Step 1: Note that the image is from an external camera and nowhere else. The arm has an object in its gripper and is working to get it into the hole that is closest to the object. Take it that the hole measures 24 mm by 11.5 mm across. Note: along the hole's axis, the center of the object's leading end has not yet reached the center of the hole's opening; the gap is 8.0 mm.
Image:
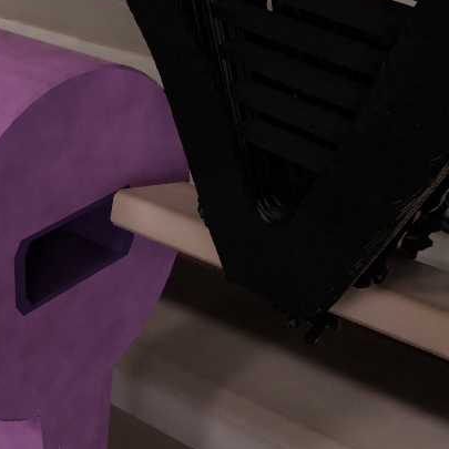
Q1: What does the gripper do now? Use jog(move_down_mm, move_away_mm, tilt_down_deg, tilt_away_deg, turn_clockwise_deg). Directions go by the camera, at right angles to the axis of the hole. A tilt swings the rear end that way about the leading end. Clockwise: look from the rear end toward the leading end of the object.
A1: jog(11.3, -2.0, 1, 4, -15)

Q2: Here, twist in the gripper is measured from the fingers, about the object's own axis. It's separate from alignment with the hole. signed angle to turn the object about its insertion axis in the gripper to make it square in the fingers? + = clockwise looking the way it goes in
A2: -16°

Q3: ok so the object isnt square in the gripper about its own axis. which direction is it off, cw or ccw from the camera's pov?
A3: cw

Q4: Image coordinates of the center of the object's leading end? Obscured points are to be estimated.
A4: [150, 202]

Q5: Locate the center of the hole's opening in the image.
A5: [77, 247]

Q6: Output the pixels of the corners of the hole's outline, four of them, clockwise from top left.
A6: [24, 245], [126, 191], [125, 250], [26, 308]

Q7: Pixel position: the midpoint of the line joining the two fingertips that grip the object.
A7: [311, 273]

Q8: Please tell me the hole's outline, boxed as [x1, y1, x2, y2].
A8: [24, 191, 126, 308]

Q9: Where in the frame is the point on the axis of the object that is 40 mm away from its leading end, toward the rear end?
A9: [383, 288]

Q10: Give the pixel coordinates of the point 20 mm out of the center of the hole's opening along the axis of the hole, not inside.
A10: [176, 294]

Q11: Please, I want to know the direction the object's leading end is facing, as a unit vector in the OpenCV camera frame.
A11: [-0.67, -0.23, 0.70]

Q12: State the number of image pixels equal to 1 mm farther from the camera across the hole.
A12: 3.6

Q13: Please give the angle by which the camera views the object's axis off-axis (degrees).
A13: 54°

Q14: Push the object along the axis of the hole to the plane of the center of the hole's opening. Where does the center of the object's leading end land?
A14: [111, 187]

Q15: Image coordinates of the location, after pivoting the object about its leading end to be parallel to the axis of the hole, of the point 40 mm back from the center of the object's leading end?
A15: [387, 298]
